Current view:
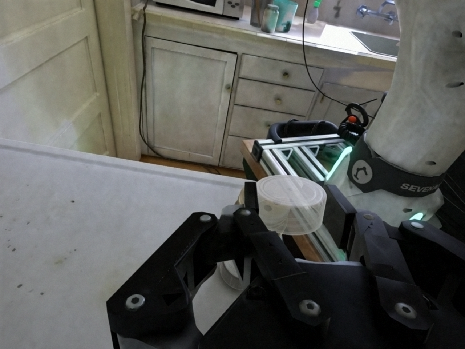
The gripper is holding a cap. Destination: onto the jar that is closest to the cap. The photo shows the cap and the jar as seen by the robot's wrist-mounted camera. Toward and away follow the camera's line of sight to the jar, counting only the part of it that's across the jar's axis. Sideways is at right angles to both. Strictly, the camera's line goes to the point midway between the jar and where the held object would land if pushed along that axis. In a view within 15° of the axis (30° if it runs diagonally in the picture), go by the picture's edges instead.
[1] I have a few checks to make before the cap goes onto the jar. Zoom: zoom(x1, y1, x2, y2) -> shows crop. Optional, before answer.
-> zoom(160, 120, 370, 330)
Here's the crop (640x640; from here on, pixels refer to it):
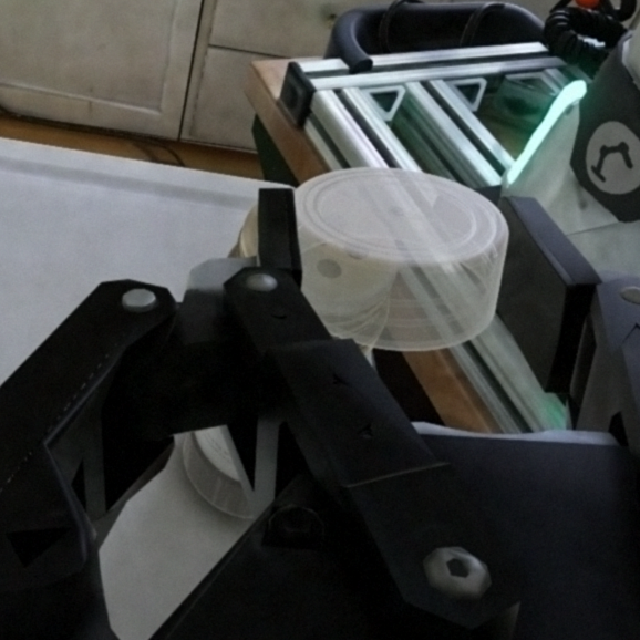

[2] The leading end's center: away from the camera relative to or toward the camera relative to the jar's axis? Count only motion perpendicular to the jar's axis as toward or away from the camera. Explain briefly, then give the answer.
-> Leading end at [386, 286], jar at [321, 240]
Gap along the axis ≈ 16.3 mm
Pushed straight on, it lands at [365, 334]
Its miss has a component of 70.8 px toward the camera
Scale that way ≈ 3.07 px/mm
Offset = 70.8 / 3.07 = 23.1 mm
=> toward

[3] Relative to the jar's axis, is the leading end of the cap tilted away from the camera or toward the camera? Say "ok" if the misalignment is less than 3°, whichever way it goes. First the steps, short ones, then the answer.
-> Leading end at [386, 286]
10 mm back along its center line: [391, 245]
If it were straight, that would be at [400, 254]
The difference has a component of 7.4 px away from the camera
At about 3.33 px/mm, that's 7.4 / 3.33 = 2.2 mm
Its top leans asin(2.2 / 10) = 13° that way, so its leading end points toward the camera
=> toward

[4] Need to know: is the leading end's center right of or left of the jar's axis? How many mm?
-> right, 17.1 mm
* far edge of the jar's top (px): [342, 193]
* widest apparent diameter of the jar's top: 161 px
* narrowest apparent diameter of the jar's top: 110 px
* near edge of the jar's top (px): [297, 295]
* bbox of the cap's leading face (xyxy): [282, 235, 494, 351]
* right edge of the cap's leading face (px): [495, 308]
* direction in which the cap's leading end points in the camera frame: [-0.02, 0.91, 0.41]
